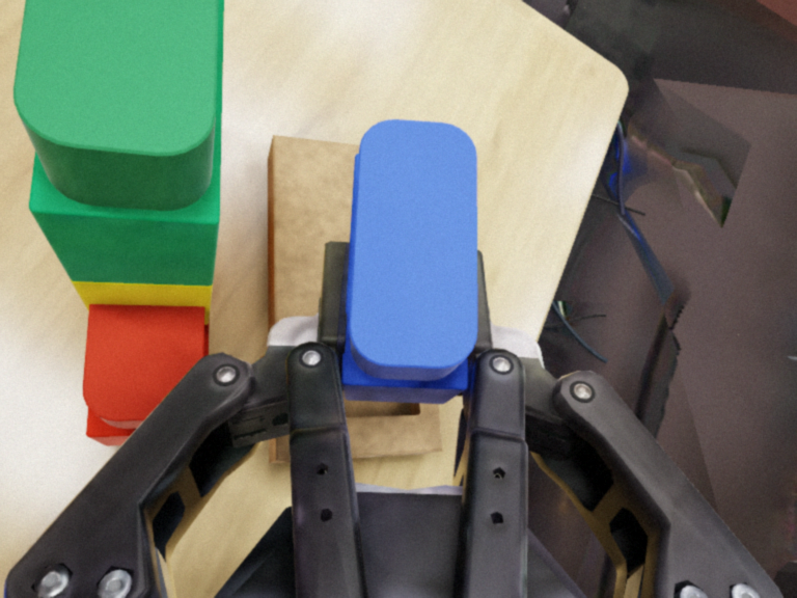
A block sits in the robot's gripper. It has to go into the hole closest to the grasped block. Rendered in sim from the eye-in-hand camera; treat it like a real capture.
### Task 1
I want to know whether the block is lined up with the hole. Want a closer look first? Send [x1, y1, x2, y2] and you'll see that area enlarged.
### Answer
[280, 190, 600, 510]
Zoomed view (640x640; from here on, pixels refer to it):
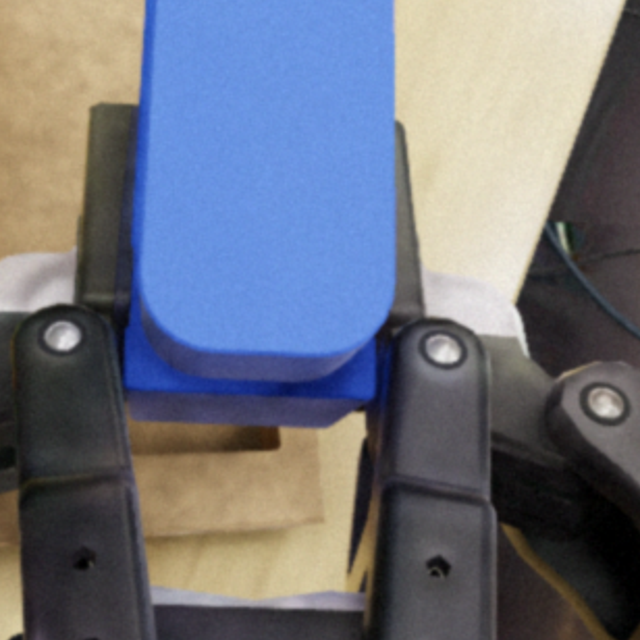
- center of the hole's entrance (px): [182, 274]
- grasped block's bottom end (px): [237, 226]
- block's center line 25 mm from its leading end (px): [249, 180]
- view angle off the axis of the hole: 21.9°
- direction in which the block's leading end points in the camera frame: [-0.07, 0.27, 0.96]
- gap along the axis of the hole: 29.8 mm
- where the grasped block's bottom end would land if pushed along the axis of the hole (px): [185, 272]

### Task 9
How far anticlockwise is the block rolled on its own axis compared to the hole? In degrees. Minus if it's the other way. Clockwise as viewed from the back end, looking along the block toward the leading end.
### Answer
-5.6

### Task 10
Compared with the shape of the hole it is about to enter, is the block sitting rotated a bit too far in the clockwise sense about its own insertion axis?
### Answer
Yes

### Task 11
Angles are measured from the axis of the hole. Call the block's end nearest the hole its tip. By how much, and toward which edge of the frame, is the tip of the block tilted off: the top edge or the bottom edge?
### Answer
2.4° toward the top edge

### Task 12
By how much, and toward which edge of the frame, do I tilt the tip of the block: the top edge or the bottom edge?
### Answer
2.4° toward the bottom edge

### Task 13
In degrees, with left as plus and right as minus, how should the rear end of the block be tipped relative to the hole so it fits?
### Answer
-14.8°

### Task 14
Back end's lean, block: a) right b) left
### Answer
b
